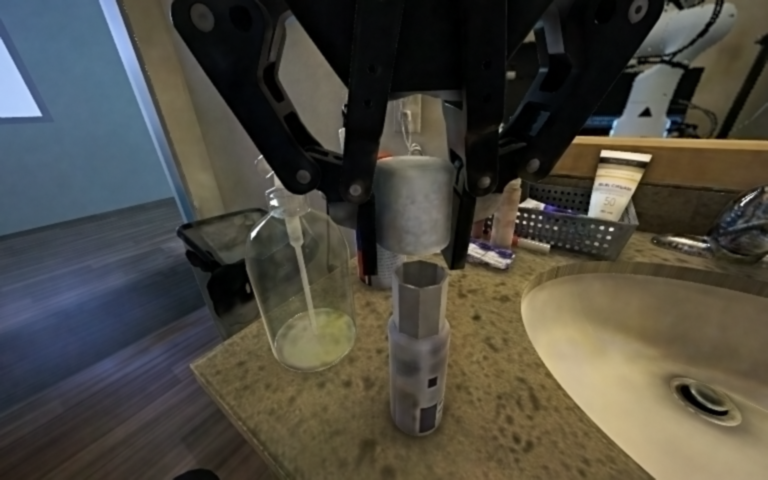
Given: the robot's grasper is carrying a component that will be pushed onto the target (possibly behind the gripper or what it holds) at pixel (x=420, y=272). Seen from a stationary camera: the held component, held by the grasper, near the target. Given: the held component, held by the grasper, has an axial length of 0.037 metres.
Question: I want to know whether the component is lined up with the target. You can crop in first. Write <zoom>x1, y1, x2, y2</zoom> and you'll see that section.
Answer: <zoom>300, 140, 520, 360</zoom>
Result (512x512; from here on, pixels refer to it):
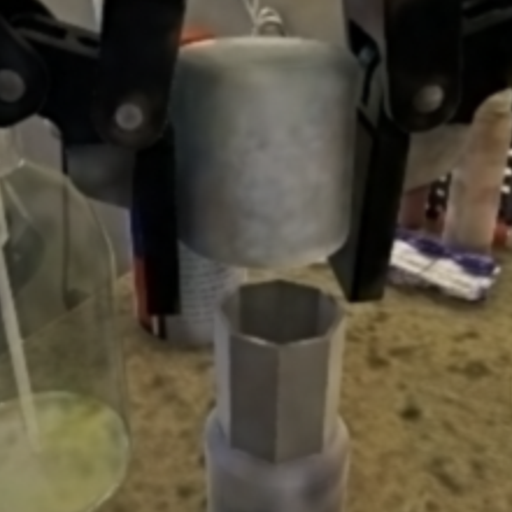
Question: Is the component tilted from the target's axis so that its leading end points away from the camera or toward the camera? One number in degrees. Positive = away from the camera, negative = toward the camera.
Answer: +1
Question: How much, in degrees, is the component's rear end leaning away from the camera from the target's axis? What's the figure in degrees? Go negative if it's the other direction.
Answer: -1
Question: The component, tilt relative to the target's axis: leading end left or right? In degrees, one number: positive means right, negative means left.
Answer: -1
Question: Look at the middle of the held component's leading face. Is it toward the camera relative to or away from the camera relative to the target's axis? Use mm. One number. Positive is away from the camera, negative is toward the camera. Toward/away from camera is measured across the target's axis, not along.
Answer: -5.4
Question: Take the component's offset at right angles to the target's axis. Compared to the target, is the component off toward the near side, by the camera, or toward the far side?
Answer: Toward the near side, 5.4 mm.
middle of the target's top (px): (279, 309)
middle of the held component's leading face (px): (260, 231)
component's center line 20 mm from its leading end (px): (262, 138)
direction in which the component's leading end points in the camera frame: [0.02, 0.89, 0.45]
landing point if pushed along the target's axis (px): (258, 321)
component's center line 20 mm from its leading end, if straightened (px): (261, 138)
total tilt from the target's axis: 1°
